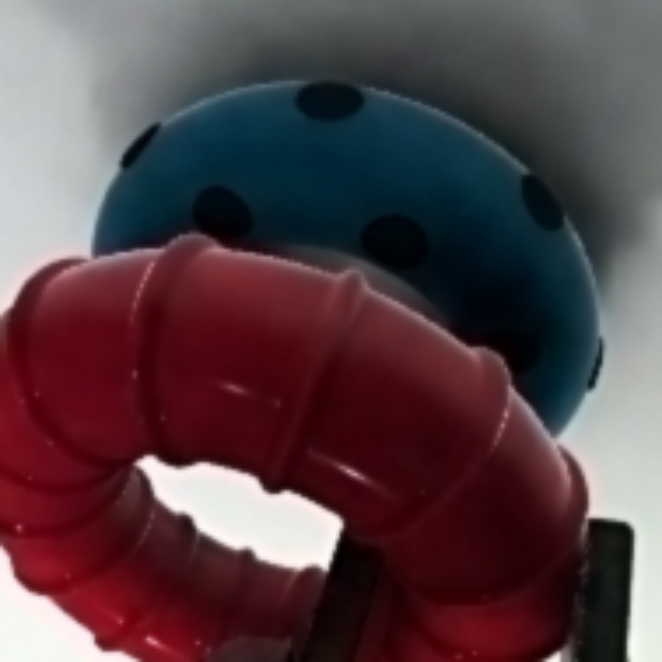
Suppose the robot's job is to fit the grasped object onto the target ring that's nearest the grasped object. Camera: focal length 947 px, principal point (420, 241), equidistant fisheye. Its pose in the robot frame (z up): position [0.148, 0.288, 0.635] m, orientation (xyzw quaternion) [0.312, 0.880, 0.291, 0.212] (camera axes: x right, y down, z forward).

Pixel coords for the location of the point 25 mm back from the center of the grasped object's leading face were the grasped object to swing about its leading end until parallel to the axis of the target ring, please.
(236, 591)
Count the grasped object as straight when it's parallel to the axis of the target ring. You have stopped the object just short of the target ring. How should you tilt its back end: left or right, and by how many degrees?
Right, 1.6°
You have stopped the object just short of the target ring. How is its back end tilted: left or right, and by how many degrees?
Left, 1.6°
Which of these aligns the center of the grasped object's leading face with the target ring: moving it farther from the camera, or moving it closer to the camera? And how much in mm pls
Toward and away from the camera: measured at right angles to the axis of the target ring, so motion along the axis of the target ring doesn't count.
farther, 7.7 mm
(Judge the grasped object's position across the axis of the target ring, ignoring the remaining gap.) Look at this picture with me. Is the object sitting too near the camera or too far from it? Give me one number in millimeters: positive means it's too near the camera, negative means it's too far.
+7.7 mm
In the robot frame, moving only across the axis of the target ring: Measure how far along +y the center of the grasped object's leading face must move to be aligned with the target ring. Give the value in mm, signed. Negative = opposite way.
4.1
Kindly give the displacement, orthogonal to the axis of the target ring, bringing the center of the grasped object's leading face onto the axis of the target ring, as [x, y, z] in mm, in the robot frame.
[6.6, 4.1, 0.0]
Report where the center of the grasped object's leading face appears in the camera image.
(285, 452)
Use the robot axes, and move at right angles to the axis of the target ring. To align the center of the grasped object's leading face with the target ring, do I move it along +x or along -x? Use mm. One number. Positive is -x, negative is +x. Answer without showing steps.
-6.6
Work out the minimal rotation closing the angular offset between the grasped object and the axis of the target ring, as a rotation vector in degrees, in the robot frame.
[-3, 2, 0]
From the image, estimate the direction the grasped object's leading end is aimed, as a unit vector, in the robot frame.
[0.04, 0.05, -1.00]
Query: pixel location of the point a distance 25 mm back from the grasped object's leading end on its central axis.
(233, 584)
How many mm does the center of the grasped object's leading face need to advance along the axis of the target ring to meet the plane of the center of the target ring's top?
22.0 mm
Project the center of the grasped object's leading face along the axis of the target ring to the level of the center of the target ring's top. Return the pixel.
(322, 350)
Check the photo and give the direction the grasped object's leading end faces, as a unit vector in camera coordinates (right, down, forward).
[0.20, -0.59, 0.78]
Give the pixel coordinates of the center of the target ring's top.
(314, 377)
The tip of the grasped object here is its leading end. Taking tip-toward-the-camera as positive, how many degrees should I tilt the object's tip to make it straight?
3.5 degrees
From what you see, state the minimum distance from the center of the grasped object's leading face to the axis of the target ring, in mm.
7.7 mm
